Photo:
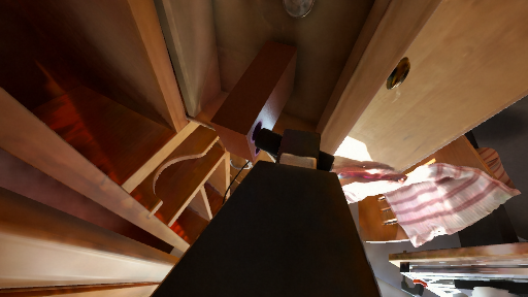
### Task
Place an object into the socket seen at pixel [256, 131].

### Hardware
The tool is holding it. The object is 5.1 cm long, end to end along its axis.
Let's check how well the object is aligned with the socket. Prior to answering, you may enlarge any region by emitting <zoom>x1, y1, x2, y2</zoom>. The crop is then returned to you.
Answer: <zoom>240, 80, 360, 200</zoom>
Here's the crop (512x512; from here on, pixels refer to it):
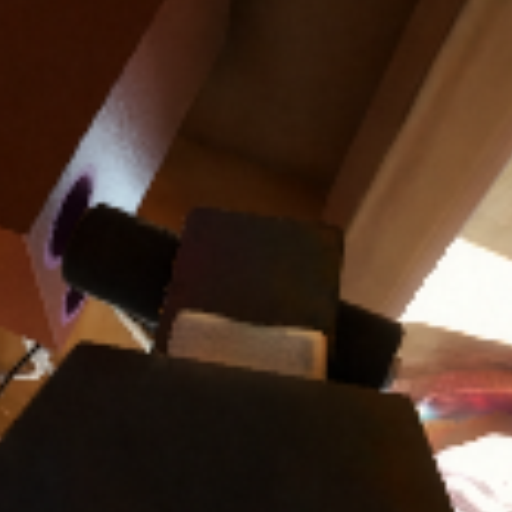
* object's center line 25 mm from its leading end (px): x=226, y=299
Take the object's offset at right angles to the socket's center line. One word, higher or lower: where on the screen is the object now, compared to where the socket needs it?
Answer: lower
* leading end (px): x=80, y=241
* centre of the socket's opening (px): x=71, y=216
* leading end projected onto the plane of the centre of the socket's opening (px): x=49, y=229
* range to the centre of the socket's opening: 13.4 cm
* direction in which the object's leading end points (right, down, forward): [-0.87, -0.36, 0.34]
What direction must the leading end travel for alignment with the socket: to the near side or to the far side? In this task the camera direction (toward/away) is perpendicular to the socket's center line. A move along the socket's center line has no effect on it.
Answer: far side
